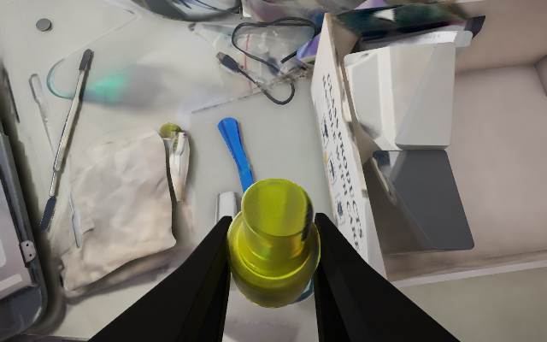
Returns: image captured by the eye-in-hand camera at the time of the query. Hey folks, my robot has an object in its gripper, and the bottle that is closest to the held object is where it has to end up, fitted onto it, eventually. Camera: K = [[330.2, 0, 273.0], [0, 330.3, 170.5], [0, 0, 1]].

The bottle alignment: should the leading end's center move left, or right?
right
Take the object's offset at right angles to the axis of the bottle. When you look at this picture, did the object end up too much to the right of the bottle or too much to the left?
left
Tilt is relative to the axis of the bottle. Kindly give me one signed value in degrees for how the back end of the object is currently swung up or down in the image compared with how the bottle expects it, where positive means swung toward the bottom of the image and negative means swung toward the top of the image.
-15°
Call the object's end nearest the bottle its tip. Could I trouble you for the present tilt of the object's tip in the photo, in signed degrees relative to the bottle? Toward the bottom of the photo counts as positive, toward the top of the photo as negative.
+15°
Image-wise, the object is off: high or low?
High
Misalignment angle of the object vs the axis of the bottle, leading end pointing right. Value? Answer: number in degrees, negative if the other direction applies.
-2
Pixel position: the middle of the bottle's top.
(289, 274)
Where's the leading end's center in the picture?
(271, 265)
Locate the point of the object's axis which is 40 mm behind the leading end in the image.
(276, 221)
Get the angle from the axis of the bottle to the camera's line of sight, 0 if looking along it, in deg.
4°
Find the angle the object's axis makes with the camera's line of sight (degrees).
15°
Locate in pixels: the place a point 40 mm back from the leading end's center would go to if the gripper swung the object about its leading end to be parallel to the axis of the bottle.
(271, 264)
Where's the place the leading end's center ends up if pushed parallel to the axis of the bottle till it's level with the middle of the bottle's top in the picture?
(270, 265)
